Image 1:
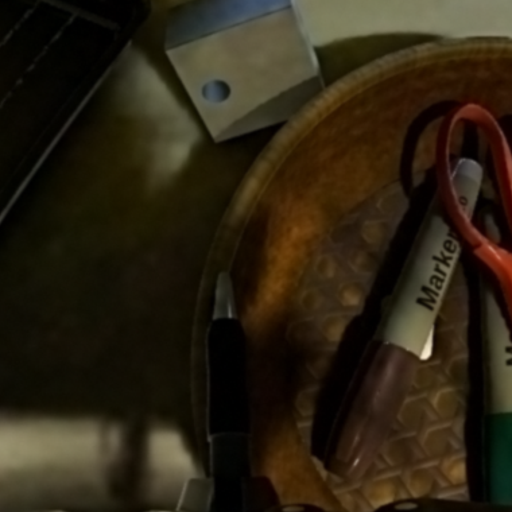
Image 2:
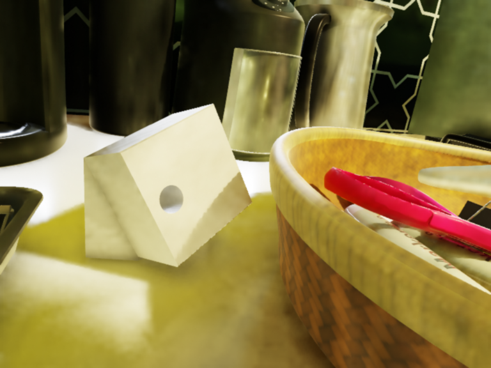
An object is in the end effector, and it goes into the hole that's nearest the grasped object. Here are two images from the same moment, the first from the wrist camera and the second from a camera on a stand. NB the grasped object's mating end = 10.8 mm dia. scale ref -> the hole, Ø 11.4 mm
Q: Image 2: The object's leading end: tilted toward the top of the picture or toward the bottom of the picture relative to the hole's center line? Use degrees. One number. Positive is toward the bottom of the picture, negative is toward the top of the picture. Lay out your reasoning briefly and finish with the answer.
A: Leading end at (420, 175)
10 mm back along its center line: (473, 179)
If it were straight, that would be at (473, 174)
The difference has a component of 5.3 px toward the bottom of the picture
At about 5.07 px/mm, that's 5.3 / 5.07 = 1.0 mm
Its tail end leans asin(1.0 / 10) = 6° that way, so its leading end points toward the top of the picture
Answer: -6
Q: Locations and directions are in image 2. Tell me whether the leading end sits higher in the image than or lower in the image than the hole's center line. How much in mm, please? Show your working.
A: Leading end at (420, 175), hole at (171, 199)
Gap along the axis ≈ 95.2 mm
Pushed straight in, it lands at (170, 181)
Its miss has a component of 17.9 px toward the top of the picture
Scale that way ≈ 2.49 px/mm
Offset = 17.9 / 2.49 = 7.2 mm
Answer: higher, 7.2 mm
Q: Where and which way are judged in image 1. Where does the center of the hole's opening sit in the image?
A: (216, 91)
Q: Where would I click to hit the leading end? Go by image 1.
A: (224, 273)
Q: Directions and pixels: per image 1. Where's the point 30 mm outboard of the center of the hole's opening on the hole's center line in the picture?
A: (217, 140)
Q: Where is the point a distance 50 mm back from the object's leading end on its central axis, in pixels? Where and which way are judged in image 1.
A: (229, 445)
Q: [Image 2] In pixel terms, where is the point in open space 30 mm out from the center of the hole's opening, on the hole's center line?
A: (221, 201)
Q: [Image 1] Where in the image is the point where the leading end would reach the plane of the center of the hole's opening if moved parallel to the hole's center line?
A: (216, 76)
